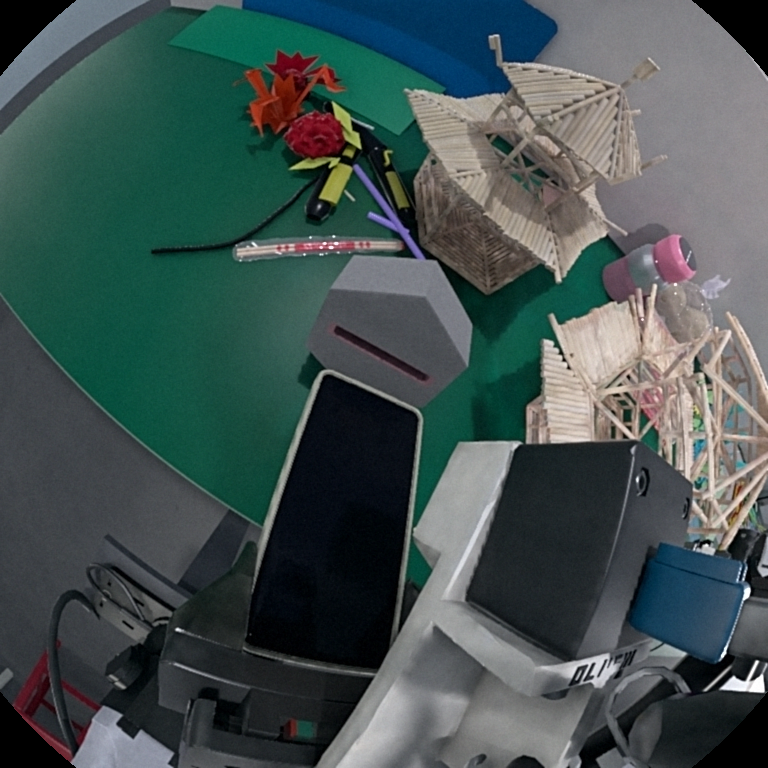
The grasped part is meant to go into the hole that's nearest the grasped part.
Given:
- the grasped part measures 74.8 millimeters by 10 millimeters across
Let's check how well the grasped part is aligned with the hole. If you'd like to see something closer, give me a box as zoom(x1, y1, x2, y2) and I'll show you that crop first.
zoom(210, 270, 670, 730)
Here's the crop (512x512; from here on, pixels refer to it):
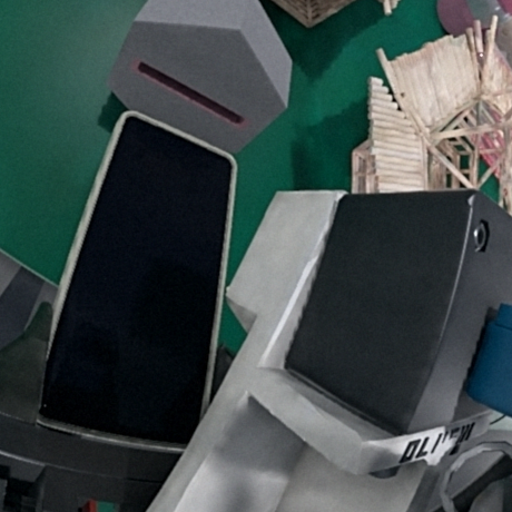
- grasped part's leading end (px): [180, 136]
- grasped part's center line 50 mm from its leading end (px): [164, 210]
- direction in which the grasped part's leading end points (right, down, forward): [0.15, -0.73, 0.67]
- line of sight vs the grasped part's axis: 50°
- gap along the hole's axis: 30.3 mm
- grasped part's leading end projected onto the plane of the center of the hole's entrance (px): [193, 101]
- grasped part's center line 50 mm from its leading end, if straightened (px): [154, 209]
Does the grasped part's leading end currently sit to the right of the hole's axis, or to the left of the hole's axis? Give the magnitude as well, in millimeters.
right, 2.9 mm
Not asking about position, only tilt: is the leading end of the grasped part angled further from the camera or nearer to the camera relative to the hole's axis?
further
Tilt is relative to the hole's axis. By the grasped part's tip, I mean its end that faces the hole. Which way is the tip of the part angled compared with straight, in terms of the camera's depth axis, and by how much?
Away from the camera, 3°
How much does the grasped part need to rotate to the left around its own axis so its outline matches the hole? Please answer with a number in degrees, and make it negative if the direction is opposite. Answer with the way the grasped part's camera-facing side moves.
+1
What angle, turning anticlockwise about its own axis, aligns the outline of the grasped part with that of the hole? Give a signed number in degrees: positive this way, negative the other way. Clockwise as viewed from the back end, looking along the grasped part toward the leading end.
+1
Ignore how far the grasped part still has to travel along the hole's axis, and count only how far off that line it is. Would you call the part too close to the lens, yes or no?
No
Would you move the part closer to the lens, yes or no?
Yes
